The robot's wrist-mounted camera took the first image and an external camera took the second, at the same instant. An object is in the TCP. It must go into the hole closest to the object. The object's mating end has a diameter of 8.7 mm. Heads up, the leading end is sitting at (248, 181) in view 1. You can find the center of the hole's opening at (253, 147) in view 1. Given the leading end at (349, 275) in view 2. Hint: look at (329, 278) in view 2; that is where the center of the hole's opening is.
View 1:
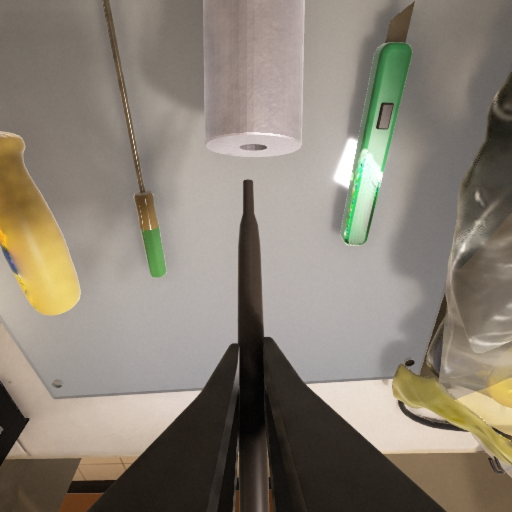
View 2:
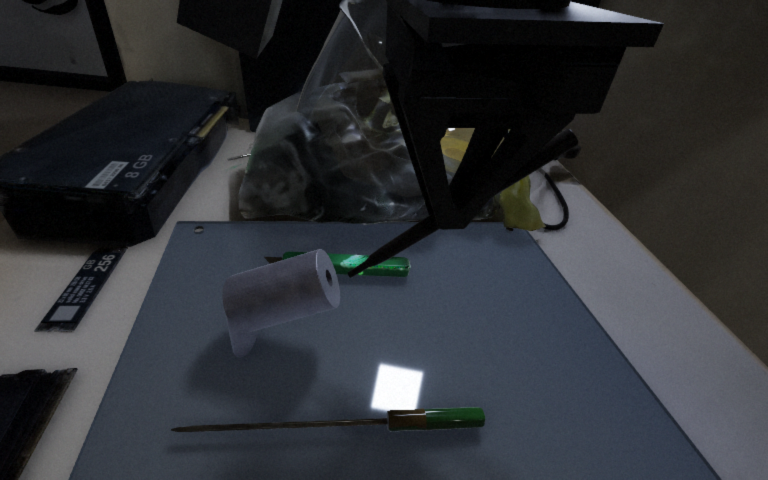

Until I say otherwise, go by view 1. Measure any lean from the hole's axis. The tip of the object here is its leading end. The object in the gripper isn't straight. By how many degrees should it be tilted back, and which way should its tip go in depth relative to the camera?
19°, tip toward the camera
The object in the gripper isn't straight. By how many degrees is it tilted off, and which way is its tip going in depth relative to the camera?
19°, tip away from the camera
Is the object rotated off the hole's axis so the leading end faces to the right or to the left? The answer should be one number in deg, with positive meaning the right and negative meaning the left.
-1
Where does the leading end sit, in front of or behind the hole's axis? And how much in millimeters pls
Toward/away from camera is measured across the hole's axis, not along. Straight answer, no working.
0 mm
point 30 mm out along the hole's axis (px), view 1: (253, 226)
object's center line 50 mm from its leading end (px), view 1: (250, 312)
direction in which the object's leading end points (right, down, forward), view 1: [-0.02, -0.98, 0.21]
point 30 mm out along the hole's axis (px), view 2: (376, 264)
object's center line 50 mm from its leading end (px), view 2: (420, 231)
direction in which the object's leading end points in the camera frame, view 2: [-0.81, 0.51, 0.29]
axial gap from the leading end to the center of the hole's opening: 13 mm
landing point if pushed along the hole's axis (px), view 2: (329, 280)
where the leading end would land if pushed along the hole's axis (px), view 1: (248, 147)
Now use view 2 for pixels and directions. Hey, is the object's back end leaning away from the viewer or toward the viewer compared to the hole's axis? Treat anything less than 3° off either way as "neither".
toward
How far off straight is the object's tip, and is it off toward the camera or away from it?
12°, away from the camera
